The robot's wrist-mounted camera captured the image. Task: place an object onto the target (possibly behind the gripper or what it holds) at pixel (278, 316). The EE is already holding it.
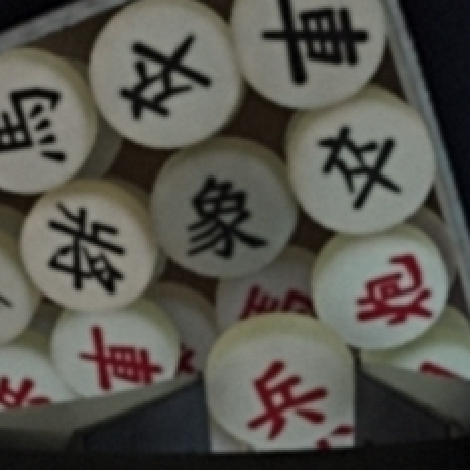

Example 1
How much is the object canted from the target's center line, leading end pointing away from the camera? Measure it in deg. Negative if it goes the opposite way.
0
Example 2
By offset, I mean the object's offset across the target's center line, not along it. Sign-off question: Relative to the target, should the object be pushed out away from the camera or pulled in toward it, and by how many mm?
Out away from the camera, 2.7 mm
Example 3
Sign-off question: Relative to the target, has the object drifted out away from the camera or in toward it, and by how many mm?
In toward the camera, 2.7 mm
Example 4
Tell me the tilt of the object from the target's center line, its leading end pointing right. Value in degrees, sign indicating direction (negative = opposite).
1
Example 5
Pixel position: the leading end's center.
(280, 366)
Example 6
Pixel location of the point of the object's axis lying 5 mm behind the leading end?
(280, 383)
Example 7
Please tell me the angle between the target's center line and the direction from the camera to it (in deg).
34
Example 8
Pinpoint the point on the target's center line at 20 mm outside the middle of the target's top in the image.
(279, 375)
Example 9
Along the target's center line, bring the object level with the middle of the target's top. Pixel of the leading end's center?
(279, 305)
